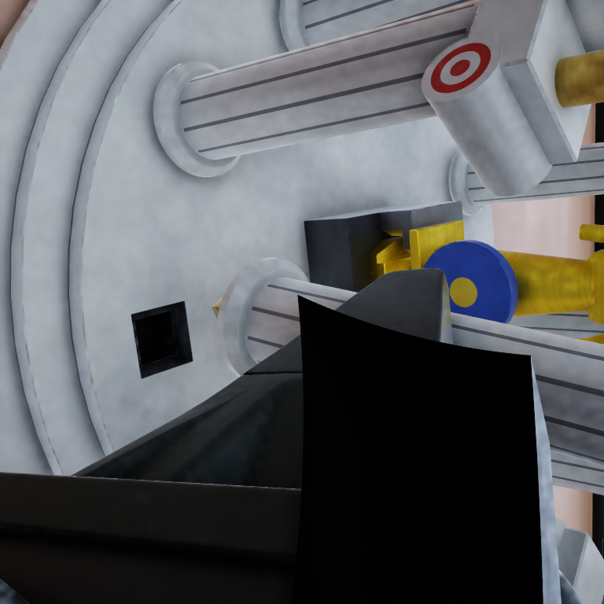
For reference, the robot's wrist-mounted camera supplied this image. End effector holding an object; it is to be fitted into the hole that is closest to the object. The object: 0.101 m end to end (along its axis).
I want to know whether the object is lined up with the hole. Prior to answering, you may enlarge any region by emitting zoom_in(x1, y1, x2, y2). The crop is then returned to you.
zoom_in(60, 190, 360, 490)
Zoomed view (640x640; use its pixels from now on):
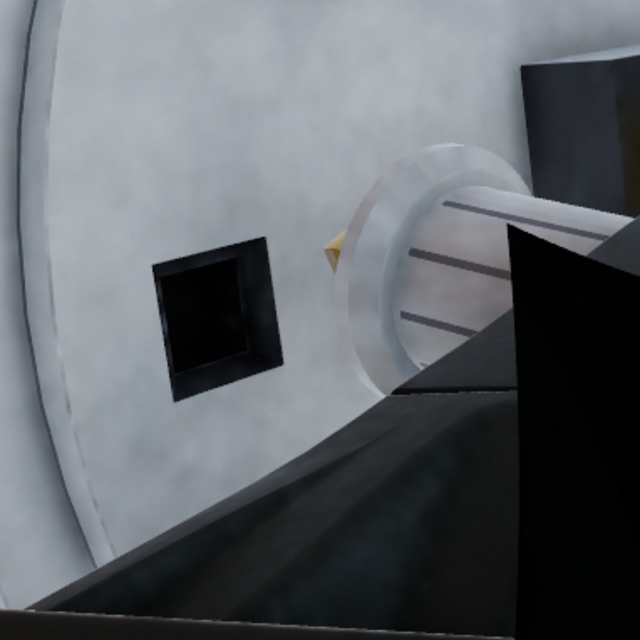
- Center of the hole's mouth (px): [221, 317]
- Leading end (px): [356, 255]
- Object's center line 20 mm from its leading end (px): [487, 288]
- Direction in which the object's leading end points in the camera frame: [-0.72, -0.15, 0.68]
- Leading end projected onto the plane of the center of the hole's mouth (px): [271, 249]
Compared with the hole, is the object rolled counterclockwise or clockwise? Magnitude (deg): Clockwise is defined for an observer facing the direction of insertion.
Counterclockwise, 23°
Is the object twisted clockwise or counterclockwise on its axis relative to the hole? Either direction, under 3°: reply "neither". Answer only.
Counterclockwise
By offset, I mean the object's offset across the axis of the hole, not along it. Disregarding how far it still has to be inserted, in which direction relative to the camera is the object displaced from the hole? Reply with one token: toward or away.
away
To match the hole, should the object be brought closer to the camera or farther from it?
Closer
